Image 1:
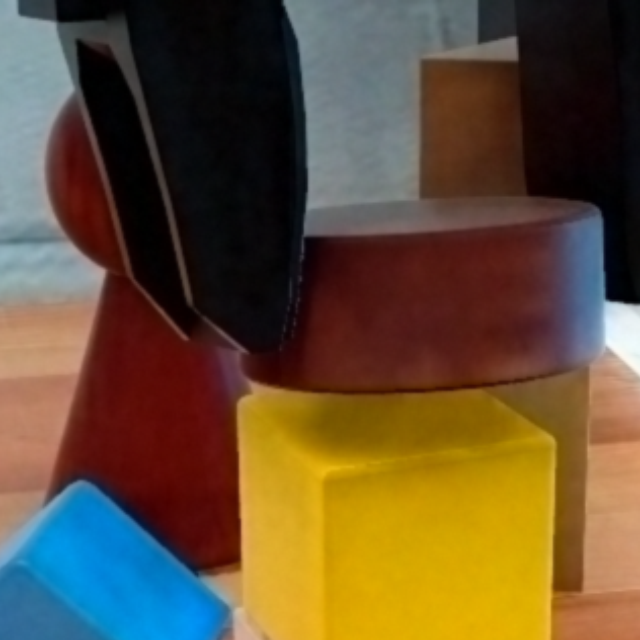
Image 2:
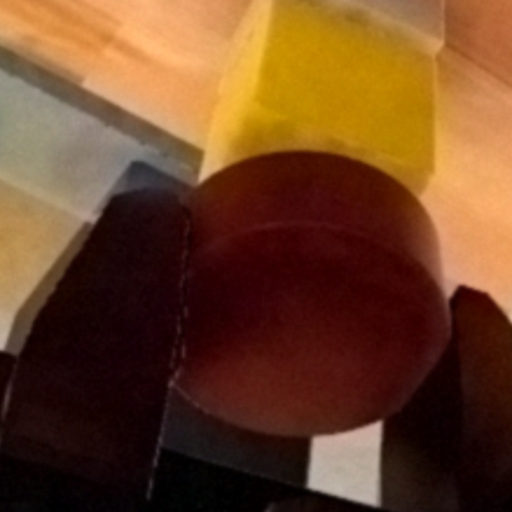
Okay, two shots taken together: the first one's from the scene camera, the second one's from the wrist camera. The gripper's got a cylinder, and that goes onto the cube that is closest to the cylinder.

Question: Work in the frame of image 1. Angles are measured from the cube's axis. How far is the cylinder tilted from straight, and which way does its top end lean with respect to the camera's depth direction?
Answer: 9 degrees, top end away from the camera
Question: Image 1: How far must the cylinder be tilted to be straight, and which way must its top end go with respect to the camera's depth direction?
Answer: 9 degrees, top end toward the camera
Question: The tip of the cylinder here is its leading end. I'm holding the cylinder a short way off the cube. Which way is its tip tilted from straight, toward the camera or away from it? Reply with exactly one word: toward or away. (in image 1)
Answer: toward
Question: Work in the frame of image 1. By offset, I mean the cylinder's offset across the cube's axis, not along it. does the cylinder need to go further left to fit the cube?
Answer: yes
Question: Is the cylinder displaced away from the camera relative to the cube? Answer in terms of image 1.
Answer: No
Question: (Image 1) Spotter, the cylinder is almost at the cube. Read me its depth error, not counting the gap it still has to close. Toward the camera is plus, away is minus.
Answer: +3.3 mm
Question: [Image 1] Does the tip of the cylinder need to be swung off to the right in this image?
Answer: No.
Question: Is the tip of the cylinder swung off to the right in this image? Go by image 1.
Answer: Yes.
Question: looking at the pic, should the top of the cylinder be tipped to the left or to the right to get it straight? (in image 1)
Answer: right
